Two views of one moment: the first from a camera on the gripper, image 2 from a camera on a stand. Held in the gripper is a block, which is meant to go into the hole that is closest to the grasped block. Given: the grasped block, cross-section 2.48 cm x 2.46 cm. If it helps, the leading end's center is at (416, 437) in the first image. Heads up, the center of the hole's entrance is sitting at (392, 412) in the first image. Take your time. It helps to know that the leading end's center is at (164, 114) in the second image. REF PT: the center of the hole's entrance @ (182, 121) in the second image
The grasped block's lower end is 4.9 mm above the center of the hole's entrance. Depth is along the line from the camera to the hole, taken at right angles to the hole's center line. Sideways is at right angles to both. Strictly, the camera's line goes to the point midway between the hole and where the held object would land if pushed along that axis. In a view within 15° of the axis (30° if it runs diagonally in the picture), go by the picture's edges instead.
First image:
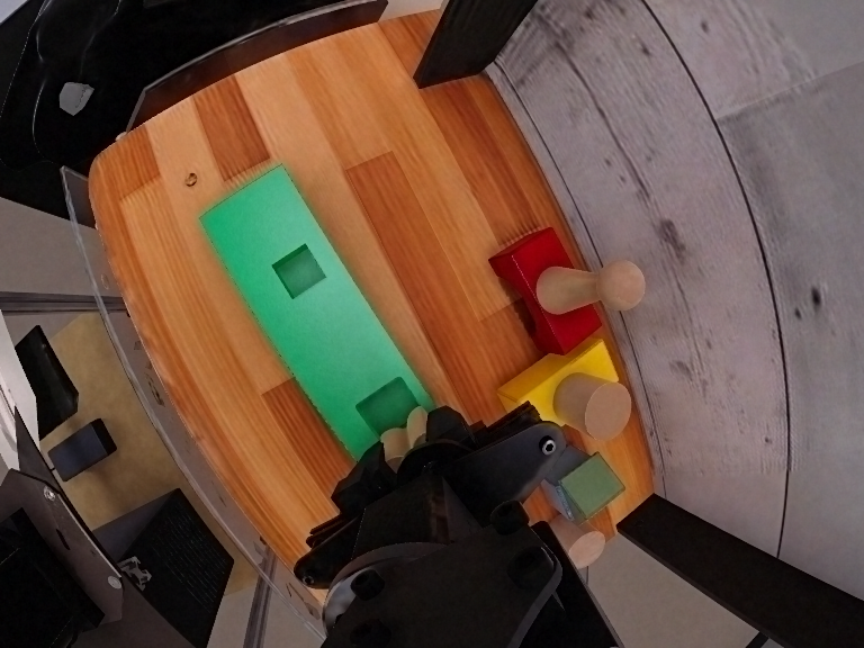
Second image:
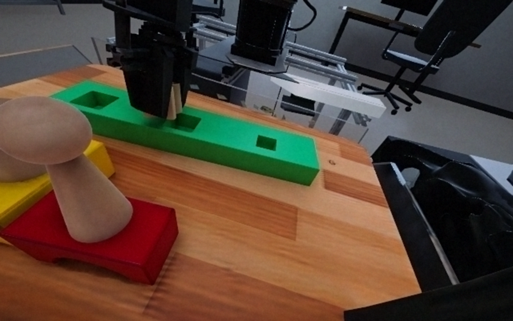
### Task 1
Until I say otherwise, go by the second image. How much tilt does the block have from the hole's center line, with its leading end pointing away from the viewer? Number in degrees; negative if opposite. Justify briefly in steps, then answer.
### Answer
If it were straight, the block would be seen about 59° from end-on
It's seen about 71° from end-on
Its back end leans 71 - 59 = 12° away from the viewer, so its leading end points toward the viewer
Answer: -12

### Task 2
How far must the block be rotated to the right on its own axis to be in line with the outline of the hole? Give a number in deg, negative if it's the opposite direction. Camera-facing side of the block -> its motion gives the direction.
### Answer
-8

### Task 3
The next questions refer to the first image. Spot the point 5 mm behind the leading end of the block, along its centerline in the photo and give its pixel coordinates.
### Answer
(417, 442)

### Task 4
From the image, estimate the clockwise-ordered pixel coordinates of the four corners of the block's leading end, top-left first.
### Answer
(378, 435), (419, 404), (452, 438), (413, 468)

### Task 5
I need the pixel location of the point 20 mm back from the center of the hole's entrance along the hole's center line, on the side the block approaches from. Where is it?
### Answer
(398, 425)

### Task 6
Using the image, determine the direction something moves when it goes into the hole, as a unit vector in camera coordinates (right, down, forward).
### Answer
[-0.23, -0.04, 0.97]

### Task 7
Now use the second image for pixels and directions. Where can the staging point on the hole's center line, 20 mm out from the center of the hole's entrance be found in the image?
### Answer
(181, 101)

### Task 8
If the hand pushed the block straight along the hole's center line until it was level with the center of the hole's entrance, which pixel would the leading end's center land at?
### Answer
(164, 118)

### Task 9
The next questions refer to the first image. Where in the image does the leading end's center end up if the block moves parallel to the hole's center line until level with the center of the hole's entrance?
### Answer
(414, 434)

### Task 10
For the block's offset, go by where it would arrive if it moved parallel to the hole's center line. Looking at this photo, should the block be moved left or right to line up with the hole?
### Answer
It should be moved left.
